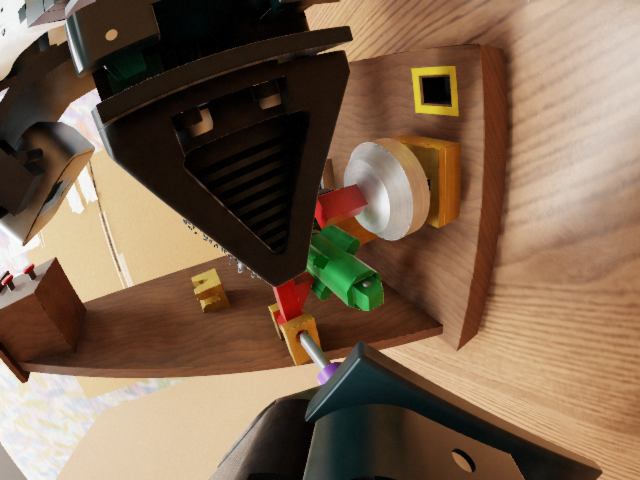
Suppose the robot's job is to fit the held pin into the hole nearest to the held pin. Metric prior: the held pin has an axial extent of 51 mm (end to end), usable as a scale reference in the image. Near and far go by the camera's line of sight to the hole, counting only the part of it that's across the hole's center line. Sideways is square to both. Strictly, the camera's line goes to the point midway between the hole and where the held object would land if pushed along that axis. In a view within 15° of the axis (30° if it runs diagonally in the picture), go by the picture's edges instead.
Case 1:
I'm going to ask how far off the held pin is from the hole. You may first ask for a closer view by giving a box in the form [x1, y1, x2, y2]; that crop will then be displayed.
[250, 290, 350, 390]
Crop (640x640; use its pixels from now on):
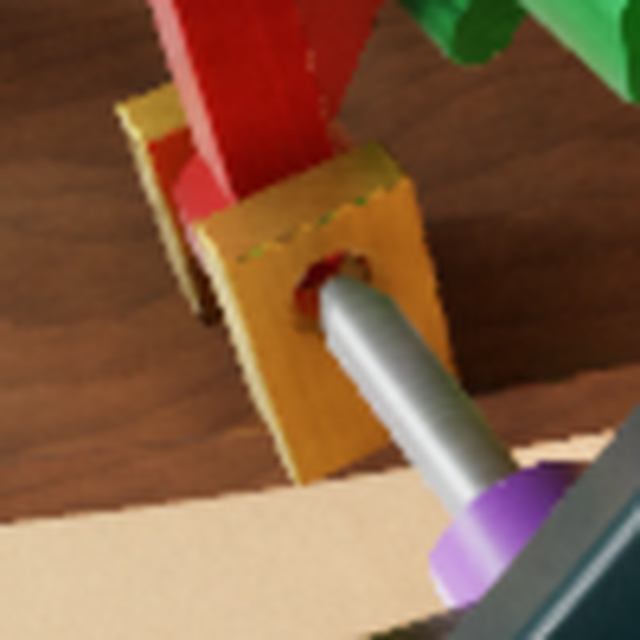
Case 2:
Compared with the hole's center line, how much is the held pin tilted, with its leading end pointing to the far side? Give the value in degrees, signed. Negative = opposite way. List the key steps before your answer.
If it were straight, the held pin would be seen about 47° from end-on
It's seen about 54° from end-on
Its rear end leans 54 - 47 = 7° to the far side, so its leading end points to the near side
Final answer: -7
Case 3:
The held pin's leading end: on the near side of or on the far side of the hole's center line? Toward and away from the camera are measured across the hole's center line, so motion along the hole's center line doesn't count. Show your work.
Leading end at [335, 287], hole at [338, 292]
Gap along the axis ≈ 1.8 mm
Pushed straight in, it lands at [325, 273]
Its miss has a component of 23.1 px to the near side
Scale that way ≈ 8.85 px/mm
Offset = 23.1 / 8.85 = 2.6 mm
Final answer: Near side
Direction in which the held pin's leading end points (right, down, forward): [-0.51, -0.45, 0.73]
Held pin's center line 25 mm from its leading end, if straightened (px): [500, 504]
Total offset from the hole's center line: 2.6 mm
